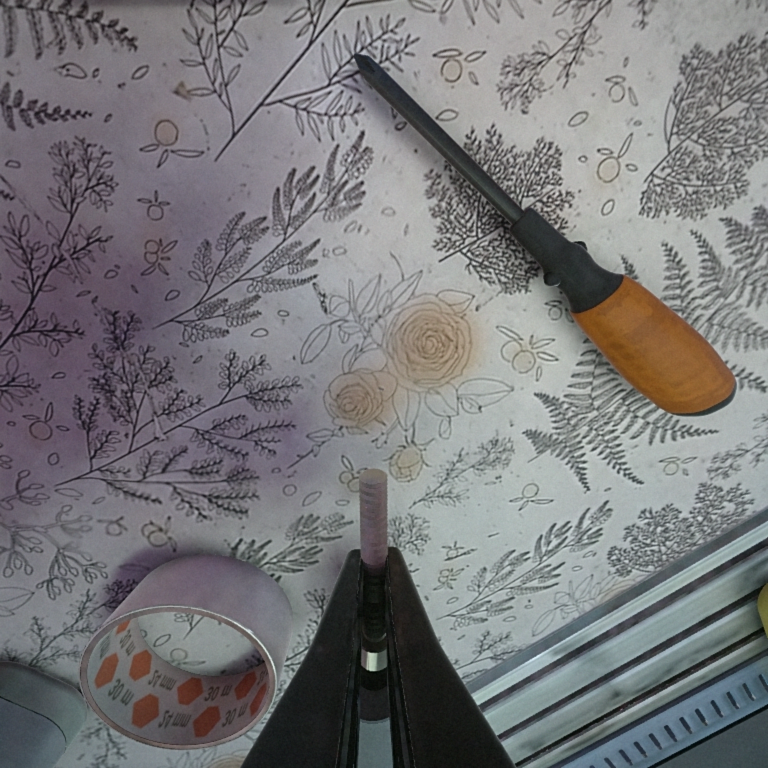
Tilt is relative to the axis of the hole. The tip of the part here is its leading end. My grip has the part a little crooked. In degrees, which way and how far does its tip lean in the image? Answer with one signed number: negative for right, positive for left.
2°
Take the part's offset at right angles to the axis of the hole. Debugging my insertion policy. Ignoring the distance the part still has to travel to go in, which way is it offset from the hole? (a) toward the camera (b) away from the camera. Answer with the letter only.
a
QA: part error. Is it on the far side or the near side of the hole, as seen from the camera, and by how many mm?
Near side, 5.5 mm
